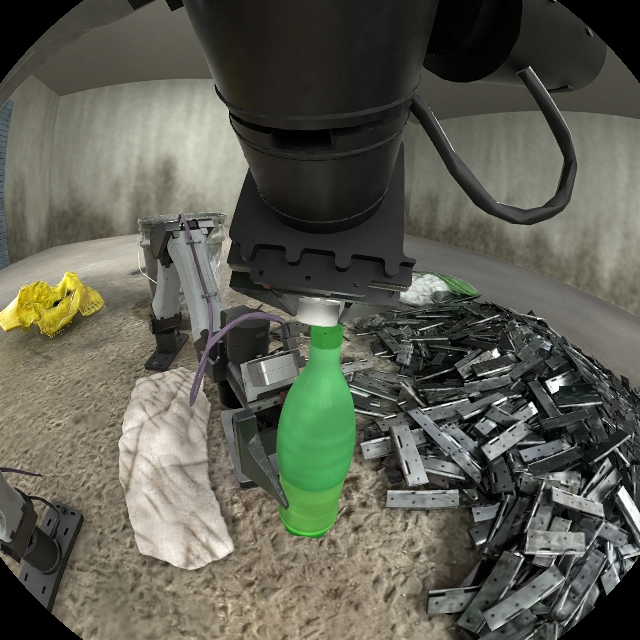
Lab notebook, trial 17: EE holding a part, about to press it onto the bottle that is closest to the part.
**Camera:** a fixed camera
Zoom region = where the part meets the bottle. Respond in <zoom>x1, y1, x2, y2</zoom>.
<zoom>260, 270, 370, 380</zoom>
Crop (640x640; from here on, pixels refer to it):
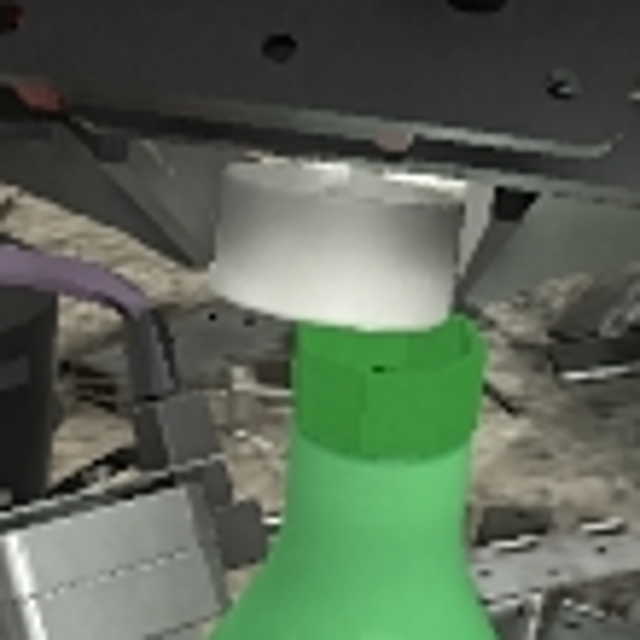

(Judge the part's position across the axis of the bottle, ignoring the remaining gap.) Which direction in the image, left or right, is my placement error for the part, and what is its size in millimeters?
Left, 8.3 mm

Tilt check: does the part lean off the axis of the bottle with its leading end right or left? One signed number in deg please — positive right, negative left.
-4

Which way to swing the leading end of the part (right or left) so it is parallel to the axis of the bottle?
Right

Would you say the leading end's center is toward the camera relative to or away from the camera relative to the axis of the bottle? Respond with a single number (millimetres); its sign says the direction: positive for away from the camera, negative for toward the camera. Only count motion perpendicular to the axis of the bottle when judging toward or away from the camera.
-3.7

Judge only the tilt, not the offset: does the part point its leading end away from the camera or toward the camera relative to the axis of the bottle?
Toward

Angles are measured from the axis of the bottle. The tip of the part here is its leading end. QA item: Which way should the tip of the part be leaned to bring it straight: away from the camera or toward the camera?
The tip should be leaned 13° away from the camera.

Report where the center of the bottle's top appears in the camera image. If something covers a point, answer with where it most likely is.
(391, 333)

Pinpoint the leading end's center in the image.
(327, 303)

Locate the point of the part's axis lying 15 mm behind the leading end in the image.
(344, 182)

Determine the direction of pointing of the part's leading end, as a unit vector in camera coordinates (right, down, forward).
[-0.14, 0.98, 0.17]

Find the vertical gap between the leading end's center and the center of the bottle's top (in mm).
5.1 mm

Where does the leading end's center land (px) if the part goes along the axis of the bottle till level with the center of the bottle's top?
(324, 340)
